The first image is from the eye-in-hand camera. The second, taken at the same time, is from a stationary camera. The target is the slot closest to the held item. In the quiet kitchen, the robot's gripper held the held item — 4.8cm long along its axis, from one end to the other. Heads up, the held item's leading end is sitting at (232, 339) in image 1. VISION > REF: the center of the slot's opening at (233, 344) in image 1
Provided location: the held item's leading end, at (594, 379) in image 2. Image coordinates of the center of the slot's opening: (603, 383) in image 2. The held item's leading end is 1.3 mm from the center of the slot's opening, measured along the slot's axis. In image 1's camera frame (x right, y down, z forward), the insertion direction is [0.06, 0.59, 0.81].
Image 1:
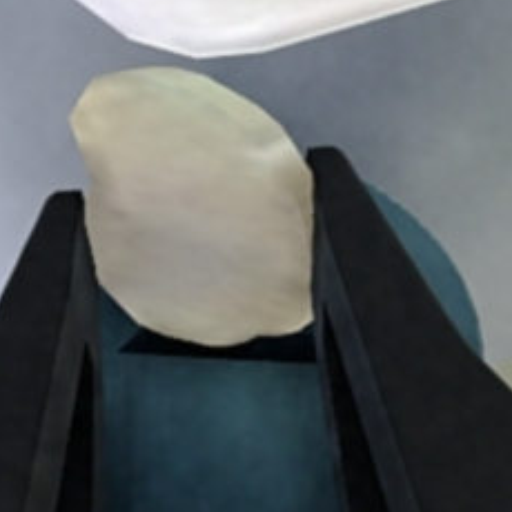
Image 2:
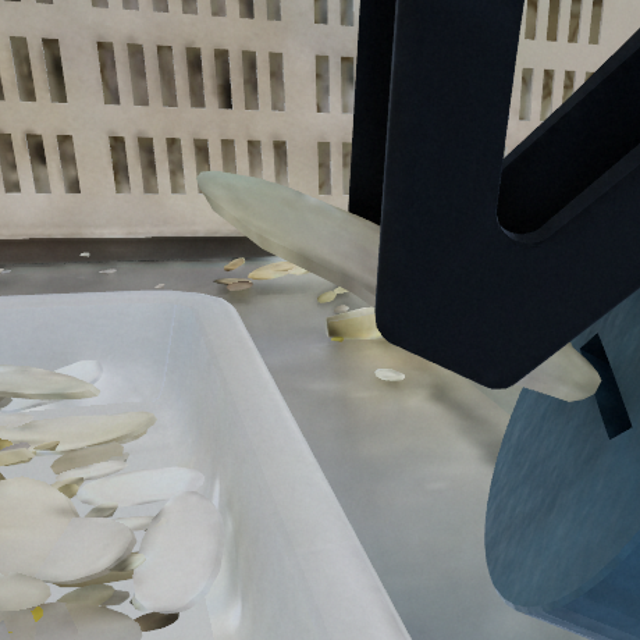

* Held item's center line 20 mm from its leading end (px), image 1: (204, 246)
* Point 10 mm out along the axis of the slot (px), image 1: (228, 300)
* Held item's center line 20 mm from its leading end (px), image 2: (450, 306)
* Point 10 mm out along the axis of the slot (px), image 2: (533, 346)
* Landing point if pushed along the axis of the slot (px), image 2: (603, 383)
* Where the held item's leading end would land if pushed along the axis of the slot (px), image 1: (233, 344)

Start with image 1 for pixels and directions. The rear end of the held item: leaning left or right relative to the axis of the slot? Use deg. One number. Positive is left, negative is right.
+5

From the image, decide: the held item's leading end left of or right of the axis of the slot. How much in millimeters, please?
0.0 mm

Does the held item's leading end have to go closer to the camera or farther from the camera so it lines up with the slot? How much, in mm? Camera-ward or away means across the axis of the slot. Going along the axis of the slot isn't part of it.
0.0 mm

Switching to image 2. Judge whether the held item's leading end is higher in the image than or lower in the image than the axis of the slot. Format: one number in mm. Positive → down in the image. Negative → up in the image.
0.0
